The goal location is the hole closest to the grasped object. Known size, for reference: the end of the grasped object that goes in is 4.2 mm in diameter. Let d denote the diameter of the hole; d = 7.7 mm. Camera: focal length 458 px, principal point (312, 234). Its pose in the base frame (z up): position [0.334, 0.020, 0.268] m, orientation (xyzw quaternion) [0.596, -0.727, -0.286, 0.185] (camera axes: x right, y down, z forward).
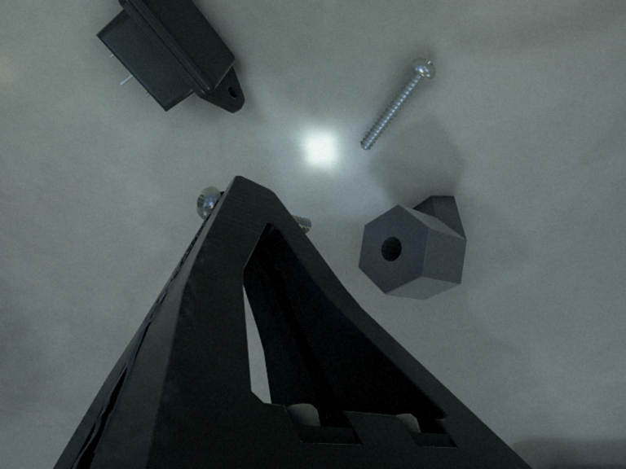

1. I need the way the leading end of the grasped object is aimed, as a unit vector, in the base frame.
[-0.69, -0.54, -0.48]
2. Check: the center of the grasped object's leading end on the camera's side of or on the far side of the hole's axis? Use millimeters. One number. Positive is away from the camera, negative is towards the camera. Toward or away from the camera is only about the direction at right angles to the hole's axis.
7.9
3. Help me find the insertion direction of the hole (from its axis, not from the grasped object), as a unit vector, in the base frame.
[-0.70, -0.54, -0.47]
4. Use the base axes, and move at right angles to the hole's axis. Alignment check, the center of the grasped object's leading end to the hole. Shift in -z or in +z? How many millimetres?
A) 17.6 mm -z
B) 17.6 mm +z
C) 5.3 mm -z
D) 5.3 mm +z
D
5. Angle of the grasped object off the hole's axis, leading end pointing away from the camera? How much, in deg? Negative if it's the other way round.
0
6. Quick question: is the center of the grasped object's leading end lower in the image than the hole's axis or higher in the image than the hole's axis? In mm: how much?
higher, 0.5 mm
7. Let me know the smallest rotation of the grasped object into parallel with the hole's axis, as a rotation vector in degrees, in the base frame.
[0, 1, 0]
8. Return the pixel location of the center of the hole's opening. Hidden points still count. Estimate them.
(391, 248)
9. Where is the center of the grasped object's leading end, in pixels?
(308, 226)
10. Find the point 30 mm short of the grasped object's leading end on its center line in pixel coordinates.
(215, 204)
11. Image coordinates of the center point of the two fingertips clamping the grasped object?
(242, 204)
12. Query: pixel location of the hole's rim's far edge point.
(381, 246)
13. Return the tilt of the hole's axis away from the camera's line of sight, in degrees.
37°
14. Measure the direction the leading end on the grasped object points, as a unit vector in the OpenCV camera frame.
[0.71, 0.15, 0.68]
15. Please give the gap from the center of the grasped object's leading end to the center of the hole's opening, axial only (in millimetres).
28.0 mm
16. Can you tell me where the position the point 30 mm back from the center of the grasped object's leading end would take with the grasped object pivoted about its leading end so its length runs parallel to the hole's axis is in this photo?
(215, 202)
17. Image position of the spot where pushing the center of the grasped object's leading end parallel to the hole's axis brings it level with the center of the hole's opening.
(372, 242)
